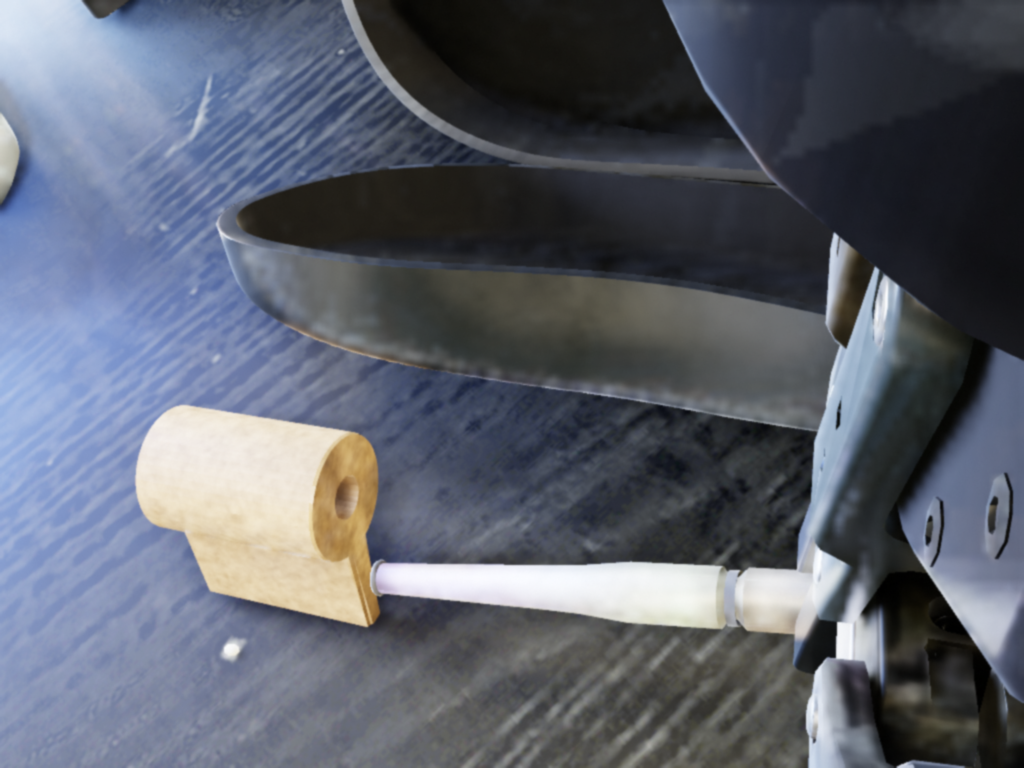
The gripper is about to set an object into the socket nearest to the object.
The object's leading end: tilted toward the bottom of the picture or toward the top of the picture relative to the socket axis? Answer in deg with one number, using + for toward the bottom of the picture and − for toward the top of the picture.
+7

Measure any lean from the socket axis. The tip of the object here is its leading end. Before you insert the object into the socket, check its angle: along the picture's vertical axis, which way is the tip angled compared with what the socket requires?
Down
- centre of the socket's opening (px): (346, 497)
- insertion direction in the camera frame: [-0.92, -0.13, 0.37]
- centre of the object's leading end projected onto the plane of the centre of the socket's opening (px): (327, 567)

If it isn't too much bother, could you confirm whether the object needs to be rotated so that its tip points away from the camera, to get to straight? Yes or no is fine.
No

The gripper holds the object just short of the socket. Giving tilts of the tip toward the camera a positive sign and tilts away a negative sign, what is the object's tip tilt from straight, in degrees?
-2°
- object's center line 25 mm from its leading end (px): (514, 586)
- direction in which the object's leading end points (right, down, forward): [-0.93, 0.01, 0.37]

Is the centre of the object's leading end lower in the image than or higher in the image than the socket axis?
lower

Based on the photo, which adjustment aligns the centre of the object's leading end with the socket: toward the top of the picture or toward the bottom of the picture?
up
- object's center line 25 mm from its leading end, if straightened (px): (513, 606)
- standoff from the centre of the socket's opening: 1.0 cm
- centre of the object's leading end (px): (378, 577)

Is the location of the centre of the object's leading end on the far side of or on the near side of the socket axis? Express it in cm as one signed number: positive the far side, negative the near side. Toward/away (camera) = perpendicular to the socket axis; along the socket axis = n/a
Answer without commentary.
-0.2

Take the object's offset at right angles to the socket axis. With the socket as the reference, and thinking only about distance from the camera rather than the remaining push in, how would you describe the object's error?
Closer to the camera than the target
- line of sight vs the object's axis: 62 degrees
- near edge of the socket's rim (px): (335, 494)
